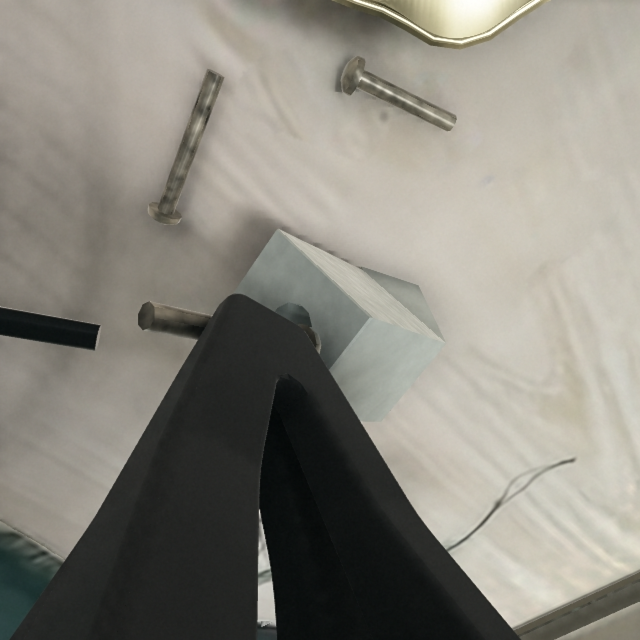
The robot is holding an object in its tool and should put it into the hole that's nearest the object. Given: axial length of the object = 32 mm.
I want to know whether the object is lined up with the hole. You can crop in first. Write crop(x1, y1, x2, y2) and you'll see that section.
crop(190, 200, 510, 520)
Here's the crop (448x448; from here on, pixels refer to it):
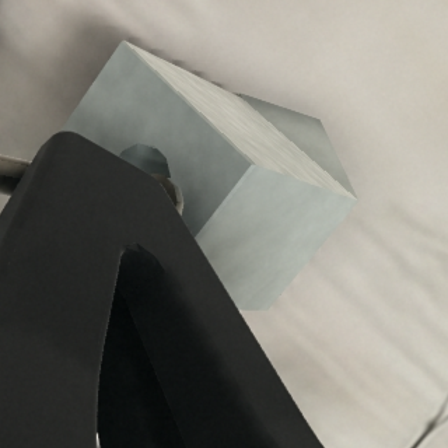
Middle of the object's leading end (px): [165, 207]
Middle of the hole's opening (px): [138, 181]
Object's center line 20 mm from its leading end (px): [43, 182]
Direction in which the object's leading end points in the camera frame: [0.61, 0.17, 0.77]
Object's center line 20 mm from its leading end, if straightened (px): [52, 183]
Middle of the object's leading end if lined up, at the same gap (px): [119, 177]
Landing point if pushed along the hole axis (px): [183, 210]
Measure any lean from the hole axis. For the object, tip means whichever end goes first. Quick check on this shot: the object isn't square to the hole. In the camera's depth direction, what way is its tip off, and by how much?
Toward the camera, 4°
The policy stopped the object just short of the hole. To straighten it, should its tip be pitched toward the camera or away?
Its tip should be pitched away from the camera.
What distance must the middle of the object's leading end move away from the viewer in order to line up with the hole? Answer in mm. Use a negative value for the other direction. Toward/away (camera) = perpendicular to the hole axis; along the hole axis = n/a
+8.4
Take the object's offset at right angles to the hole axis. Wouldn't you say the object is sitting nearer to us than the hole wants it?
Yes
